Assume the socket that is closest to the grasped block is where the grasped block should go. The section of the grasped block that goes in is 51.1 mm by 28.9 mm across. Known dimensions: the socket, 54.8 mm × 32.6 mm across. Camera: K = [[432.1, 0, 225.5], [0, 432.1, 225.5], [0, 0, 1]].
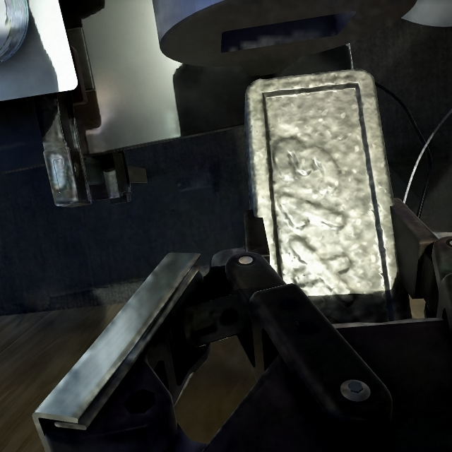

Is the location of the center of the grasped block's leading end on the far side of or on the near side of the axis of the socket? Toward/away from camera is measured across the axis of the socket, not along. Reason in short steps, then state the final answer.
Leading end at (303,89), socket at (283,33)
Gap along the axis ≈ 25.6 mm
Pushed straight in, it lands at (296,25)
Its miss has a component of 5.5 px to the near side
Scale that way ≈ 0.67 px/mm
Offset = 5.5 / 0.67 = 8.2 mm
=> near side
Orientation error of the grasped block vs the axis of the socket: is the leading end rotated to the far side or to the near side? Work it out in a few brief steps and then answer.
If it were straight, the grasped block would be seen about 82° from end-on
It's seen about 62° from end-on
Its back end leans 82 - 62 = 20° to the near side, so its leading end points to the far side
=> far side
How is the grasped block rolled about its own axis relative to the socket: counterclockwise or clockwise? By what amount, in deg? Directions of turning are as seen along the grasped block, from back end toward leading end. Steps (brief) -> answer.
Across its leading end, its midline runs from (250,94) to (356,84)
Matched to the socket, that would run from (250,93) to (356,84)
So it's rolled about 1° counterclockwise
=> 1° counterclockwise
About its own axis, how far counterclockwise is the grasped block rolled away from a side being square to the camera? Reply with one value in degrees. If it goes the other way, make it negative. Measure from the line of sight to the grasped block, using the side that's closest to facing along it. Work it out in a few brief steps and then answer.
Across its leading end, its midline runs from (250,94) to (356,84)
Square to the camera, that would run from (251,98) to (358,79)
So it's rolled about 10° clockwise
=> -10
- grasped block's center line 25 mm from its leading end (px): (310,145)
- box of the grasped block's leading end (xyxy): [250, 65, 365, 109]
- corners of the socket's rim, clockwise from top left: (220,31), (357,10), (336,35), (221,53)
